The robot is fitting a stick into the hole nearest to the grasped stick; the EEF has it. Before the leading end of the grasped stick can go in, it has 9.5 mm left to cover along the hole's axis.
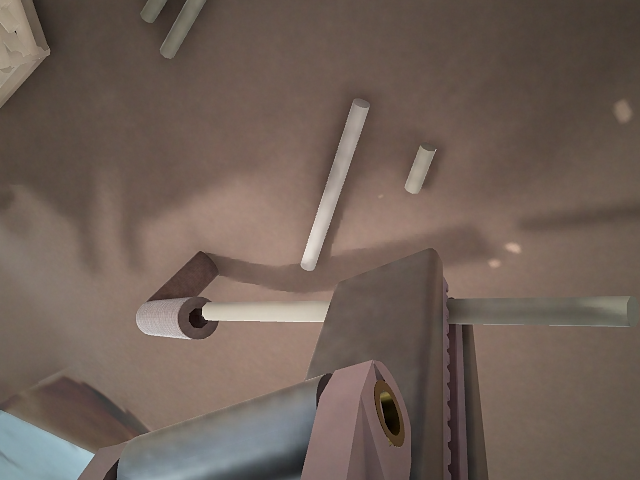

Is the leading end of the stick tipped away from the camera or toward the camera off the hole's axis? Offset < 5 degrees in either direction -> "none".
Toward

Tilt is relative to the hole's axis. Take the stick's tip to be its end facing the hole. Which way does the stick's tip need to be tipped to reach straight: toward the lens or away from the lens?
Away from the lens, by 19°.

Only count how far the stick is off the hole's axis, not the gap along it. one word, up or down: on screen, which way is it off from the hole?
up

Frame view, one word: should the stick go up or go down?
down
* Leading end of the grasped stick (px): [209, 311]
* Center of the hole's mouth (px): [198, 318]
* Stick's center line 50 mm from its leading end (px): [359, 311]
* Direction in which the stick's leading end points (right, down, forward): [-0.69, 0.07, 0.72]
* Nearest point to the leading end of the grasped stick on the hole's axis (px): [209, 318]
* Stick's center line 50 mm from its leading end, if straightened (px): [287, 309]
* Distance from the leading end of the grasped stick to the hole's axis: 2 mm
